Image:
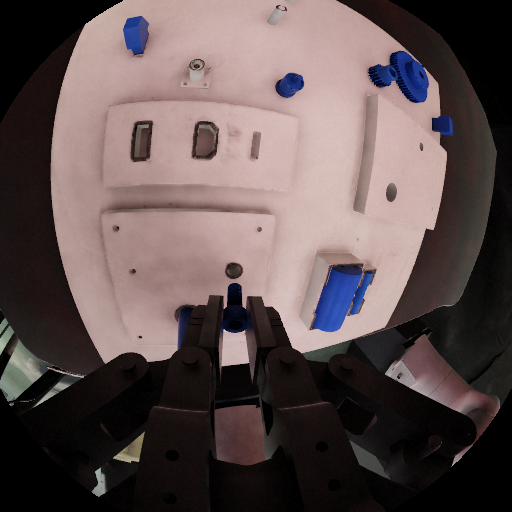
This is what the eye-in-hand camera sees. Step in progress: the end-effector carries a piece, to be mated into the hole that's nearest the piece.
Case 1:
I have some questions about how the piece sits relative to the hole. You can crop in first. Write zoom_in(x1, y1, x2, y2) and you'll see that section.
zoom_in(190, 240, 290, 340)
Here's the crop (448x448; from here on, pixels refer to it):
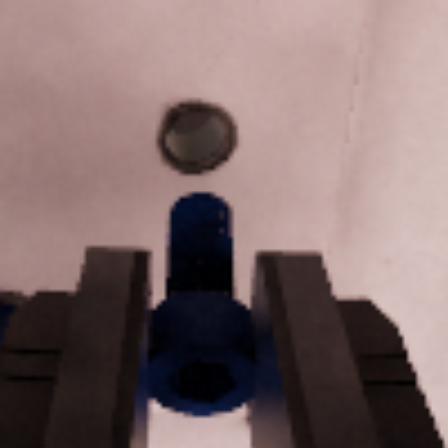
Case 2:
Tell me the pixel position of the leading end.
(200, 214)
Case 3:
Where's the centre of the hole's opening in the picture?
(196, 138)
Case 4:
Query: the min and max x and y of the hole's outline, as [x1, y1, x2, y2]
[167, 111, 224, 164]
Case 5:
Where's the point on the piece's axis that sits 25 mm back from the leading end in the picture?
(201, 361)
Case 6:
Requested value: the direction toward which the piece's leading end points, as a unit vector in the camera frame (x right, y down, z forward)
[-0.09, -0.51, 0.85]
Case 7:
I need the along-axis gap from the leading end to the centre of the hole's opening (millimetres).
20.3 mm
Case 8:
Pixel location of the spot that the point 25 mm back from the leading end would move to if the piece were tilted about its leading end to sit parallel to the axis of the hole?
(242, 339)
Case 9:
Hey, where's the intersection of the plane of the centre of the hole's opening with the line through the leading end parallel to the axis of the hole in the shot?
(176, 140)
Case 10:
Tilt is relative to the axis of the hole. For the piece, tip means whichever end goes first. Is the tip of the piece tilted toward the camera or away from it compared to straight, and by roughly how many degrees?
Toward the camera, 4°
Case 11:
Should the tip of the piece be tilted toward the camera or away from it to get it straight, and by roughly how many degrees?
Away from the camera, 4°
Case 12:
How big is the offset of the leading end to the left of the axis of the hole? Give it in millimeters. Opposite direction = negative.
2.9
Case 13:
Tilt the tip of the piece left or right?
Left
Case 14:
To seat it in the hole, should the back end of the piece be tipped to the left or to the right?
right
